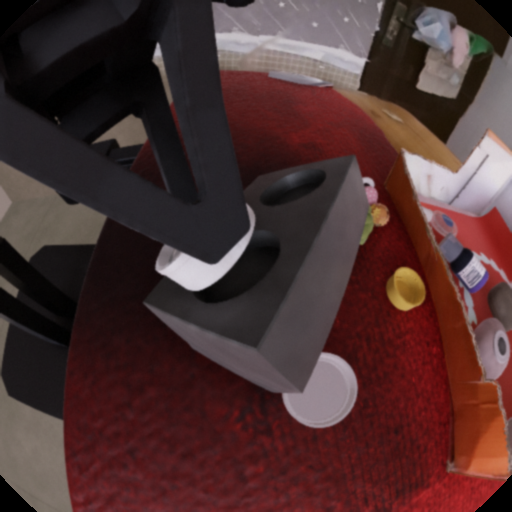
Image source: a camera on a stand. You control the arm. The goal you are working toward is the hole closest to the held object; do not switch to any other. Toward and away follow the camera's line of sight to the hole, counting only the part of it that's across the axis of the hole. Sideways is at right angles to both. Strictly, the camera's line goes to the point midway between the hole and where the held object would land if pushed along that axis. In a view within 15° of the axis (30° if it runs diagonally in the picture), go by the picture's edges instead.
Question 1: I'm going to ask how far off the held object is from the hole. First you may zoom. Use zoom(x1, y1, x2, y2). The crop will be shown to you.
zoom(140, 190, 320, 370)
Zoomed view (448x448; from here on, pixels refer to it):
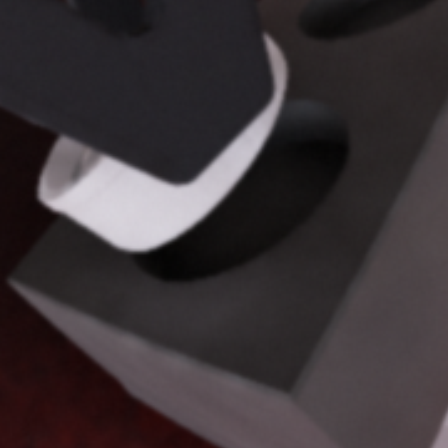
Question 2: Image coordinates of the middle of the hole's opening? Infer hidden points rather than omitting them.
(232, 180)
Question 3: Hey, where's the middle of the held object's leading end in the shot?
(199, 148)
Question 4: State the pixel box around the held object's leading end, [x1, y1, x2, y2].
[121, 53, 293, 256]
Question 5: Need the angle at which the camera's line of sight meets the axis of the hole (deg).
60.1°
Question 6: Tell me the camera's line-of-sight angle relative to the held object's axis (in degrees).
68.6°
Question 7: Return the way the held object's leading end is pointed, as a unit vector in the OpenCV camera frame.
[0.66, 0.57, 0.49]
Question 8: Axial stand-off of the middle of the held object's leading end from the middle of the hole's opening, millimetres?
6 mm
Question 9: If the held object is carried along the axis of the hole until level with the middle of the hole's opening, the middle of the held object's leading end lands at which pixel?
(223, 181)
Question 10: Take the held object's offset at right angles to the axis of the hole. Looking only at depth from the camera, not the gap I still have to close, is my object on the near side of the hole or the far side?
It's on the far side.
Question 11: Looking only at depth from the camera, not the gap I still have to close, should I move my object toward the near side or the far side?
Toward the near side.
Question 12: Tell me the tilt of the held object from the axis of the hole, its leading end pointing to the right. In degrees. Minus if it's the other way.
14.7
